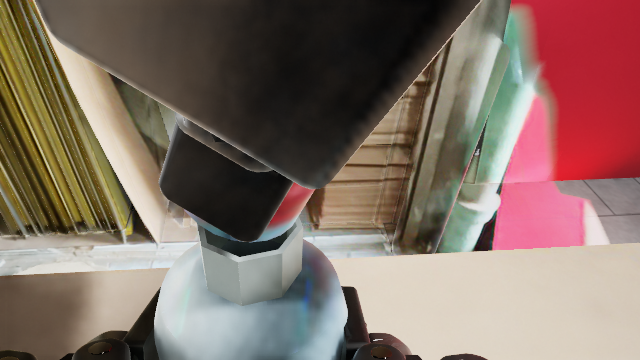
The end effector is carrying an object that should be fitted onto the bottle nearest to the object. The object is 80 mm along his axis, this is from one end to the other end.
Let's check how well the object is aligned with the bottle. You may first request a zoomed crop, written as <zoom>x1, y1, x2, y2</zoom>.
<zoom>120, 70, 350, 300</zoom>
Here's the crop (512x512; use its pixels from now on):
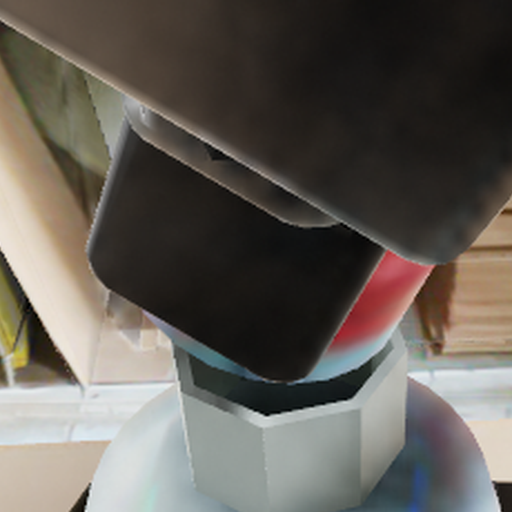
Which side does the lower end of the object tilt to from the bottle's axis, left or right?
Left
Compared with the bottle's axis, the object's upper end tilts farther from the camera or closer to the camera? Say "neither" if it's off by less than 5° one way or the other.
Closer
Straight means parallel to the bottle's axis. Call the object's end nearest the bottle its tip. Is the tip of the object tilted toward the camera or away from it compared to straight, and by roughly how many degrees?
Away from the camera, 12°
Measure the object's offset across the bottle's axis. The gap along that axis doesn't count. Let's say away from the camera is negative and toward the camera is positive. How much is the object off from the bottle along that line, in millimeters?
-3.5 mm
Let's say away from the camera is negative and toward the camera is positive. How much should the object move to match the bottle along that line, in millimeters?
+3.5 mm
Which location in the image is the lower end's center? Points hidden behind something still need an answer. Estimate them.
(269, 261)
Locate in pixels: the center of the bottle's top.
(287, 337)
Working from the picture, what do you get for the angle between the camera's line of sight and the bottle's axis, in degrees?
47
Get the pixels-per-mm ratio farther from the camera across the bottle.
6.3
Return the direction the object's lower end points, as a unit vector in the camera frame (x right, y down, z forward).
[-0.41, 0.64, 0.65]
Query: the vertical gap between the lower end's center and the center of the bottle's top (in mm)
7.8
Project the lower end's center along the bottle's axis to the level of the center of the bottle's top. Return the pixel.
(273, 316)
